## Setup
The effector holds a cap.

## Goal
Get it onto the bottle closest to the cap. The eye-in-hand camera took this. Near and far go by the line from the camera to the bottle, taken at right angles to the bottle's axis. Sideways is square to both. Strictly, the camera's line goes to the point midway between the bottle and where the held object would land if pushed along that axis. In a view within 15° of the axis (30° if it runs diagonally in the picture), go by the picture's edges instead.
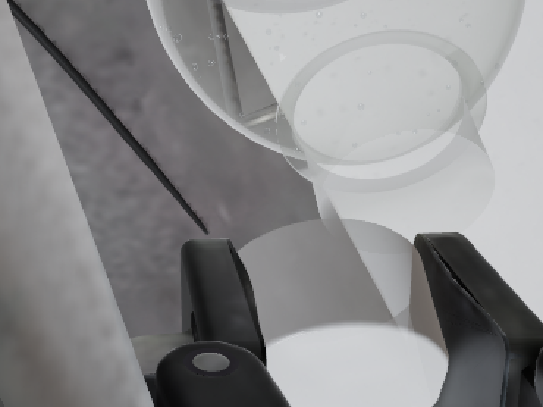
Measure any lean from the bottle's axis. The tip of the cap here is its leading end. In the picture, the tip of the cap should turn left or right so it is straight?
left

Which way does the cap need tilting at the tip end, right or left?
Left

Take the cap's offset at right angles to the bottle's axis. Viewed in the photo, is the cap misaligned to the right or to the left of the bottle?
Left

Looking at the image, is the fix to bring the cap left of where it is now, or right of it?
The fix is to bring it right.

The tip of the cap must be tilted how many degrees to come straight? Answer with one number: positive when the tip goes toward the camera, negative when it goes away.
-4°

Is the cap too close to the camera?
No.
